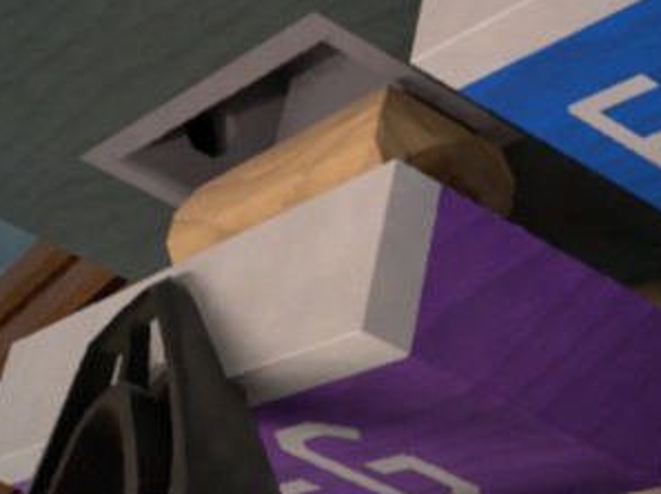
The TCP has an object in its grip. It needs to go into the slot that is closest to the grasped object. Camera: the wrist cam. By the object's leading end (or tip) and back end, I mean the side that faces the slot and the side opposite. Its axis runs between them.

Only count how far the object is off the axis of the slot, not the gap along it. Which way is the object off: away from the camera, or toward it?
toward

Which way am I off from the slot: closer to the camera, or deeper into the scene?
Closer to the camera.

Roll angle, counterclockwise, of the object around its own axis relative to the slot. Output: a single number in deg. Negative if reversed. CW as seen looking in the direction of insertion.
0

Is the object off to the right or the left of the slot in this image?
The right

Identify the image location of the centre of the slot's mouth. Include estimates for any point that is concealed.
(284, 147)

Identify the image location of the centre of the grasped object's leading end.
(339, 169)

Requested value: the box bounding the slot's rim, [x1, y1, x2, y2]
[120, 43, 473, 229]

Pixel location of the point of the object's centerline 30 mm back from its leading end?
(282, 421)

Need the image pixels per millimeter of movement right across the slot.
8.8

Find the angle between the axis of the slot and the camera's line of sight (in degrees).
62°

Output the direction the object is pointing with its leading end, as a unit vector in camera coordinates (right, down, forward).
[0.22, -0.83, 0.51]

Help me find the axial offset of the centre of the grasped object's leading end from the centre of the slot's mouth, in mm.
2.2 mm

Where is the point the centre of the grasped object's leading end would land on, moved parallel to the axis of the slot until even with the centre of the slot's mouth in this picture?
(343, 152)

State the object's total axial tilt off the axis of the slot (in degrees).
1°
